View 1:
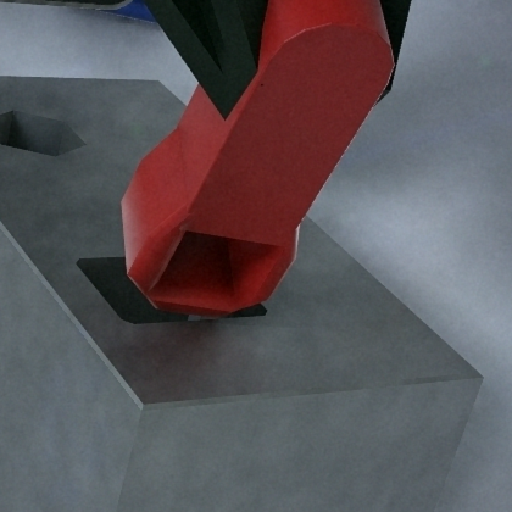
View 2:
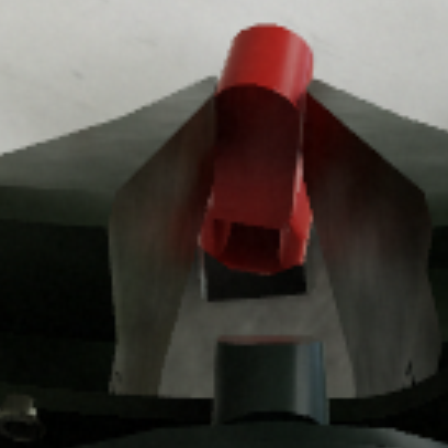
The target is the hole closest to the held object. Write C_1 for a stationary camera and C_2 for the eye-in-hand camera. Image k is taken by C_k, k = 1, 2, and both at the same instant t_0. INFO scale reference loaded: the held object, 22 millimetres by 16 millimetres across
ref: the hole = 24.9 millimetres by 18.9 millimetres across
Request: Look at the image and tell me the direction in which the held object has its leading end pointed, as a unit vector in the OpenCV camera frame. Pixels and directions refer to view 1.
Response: [-0.34, 0.61, 0.71]
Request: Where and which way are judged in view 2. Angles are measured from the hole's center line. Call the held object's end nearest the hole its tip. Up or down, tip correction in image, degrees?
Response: Up 23°
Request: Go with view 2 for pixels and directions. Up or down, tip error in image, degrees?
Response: Down 23°
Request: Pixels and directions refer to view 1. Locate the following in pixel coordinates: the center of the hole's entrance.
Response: (171, 286)
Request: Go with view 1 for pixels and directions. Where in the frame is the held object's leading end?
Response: (181, 275)
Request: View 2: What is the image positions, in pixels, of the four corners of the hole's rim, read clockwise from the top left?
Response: (197, 221), (308, 212), (316, 292), (201, 302)
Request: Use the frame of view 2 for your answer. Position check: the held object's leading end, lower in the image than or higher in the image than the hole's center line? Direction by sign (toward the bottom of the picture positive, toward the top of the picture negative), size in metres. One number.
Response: -0.002
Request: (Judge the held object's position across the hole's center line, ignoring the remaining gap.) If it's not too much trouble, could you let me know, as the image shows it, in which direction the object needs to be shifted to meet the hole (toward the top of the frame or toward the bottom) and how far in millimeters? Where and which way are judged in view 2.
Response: Toward the bottom of the frame, 2 mm
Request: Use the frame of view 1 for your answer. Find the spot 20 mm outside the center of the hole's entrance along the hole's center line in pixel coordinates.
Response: (202, 167)
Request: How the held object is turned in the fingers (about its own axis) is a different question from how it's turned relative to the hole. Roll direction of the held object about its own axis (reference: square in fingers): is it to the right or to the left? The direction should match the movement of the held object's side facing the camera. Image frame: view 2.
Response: Left
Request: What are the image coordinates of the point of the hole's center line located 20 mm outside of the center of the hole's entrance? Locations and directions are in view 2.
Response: (256, 238)
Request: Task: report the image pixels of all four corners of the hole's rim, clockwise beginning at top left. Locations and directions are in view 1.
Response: (71, 258), (212, 253), (272, 315), (125, 324)
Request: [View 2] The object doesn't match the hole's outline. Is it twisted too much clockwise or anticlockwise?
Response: clockwise
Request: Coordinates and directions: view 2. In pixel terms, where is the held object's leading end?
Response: (256, 245)
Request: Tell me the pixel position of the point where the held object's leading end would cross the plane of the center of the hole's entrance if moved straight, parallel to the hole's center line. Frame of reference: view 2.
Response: (256, 248)
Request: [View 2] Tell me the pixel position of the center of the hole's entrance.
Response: (256, 257)
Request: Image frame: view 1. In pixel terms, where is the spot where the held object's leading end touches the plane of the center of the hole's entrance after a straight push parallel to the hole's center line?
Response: (176, 293)
